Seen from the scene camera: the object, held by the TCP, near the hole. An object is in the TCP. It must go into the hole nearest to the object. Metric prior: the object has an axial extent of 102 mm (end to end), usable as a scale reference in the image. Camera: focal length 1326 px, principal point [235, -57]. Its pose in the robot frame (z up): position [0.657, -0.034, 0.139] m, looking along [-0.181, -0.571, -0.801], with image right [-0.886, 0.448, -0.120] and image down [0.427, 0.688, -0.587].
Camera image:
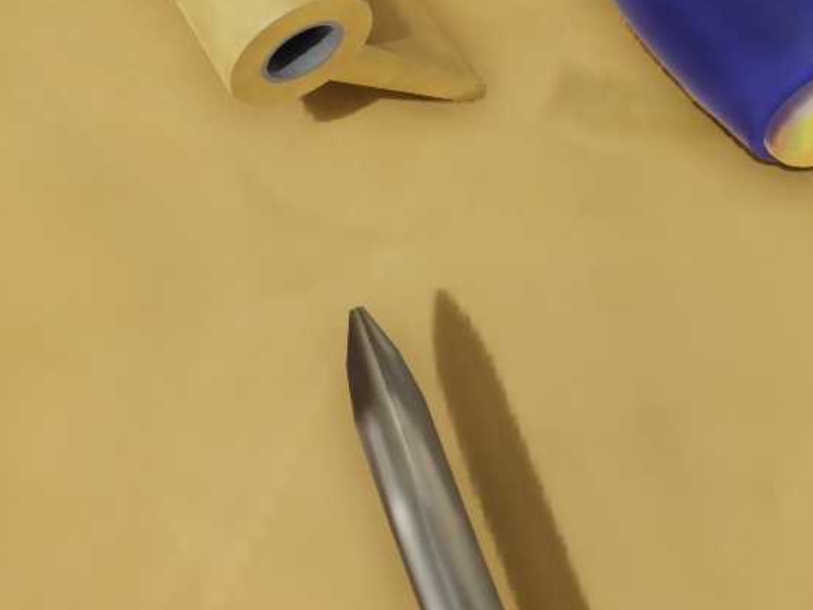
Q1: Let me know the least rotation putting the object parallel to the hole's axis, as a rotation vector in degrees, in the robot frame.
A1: [8, 0, 11]
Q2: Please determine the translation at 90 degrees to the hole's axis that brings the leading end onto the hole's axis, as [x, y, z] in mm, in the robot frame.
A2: [-8.8, 0.0, -4.6]
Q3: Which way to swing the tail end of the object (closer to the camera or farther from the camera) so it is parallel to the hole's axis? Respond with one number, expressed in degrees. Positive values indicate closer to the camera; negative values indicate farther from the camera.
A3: 5.9
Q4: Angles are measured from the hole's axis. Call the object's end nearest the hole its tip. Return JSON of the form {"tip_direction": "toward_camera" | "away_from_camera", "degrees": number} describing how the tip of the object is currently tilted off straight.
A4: {"tip_direction": "toward_camera", "degrees": 5.9}
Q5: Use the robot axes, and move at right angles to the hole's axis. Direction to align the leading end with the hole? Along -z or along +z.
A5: -z
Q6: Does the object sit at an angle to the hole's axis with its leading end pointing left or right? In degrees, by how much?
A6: 12.3° right
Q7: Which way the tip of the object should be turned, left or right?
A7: It should be turned to the left.
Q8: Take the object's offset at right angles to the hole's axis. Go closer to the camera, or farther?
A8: Farther.
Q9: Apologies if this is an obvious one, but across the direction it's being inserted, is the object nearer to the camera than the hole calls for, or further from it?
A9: nearer
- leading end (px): [355, 308]
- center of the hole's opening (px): [302, 52]
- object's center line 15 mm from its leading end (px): [421, 501]
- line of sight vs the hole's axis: 60.7°
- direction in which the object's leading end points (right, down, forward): [-0.28, -0.83, 0.48]
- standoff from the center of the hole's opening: 25.9 mm
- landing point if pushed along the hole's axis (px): [214, 68]
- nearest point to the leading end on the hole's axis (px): [449, 278]
